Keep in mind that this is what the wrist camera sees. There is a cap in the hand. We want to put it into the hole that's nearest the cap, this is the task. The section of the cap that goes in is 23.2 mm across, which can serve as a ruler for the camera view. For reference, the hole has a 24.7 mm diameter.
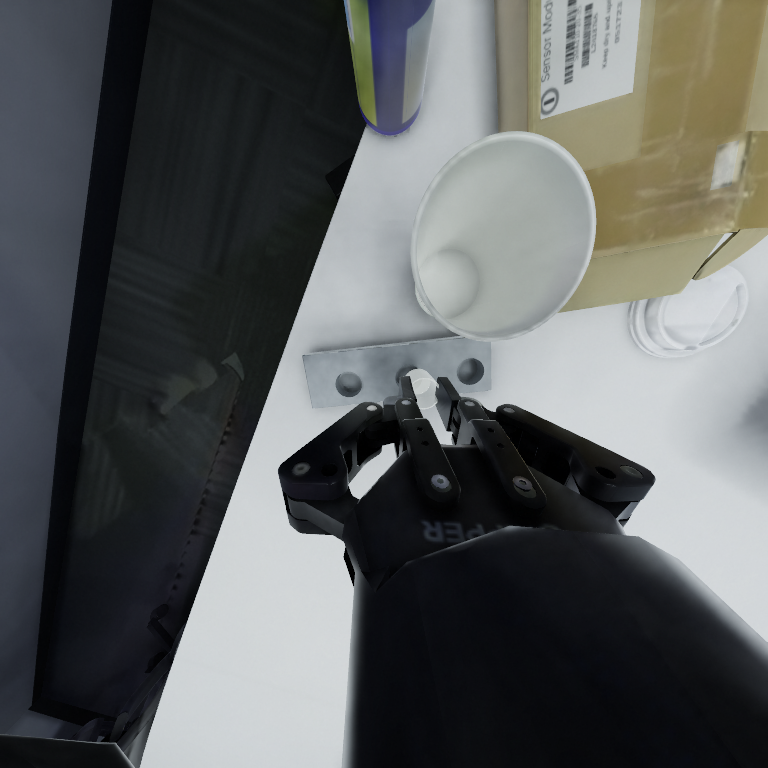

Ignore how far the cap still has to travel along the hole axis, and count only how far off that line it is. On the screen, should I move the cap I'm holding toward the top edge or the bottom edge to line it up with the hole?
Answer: bottom
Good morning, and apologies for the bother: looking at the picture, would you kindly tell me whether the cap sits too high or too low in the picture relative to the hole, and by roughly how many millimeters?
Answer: Too high, by 2.7 mm
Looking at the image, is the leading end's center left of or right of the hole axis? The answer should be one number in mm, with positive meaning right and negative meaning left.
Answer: 4.8
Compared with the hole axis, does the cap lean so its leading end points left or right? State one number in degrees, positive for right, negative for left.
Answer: -2
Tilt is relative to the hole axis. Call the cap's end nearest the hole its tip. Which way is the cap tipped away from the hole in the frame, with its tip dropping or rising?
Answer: rising
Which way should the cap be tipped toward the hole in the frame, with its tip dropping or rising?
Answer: dropping
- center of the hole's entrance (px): (408, 378)
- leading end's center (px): (417, 381)
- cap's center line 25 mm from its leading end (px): (423, 392)
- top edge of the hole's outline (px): (409, 364)
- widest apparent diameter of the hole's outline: 27 px
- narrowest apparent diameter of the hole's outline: 26 px
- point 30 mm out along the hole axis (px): (411, 386)
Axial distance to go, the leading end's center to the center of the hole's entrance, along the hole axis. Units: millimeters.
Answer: Can't tell exactly from nearly end-on: about 12 to 35 mm. A side view would settle it.
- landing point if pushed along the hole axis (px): (414, 375)
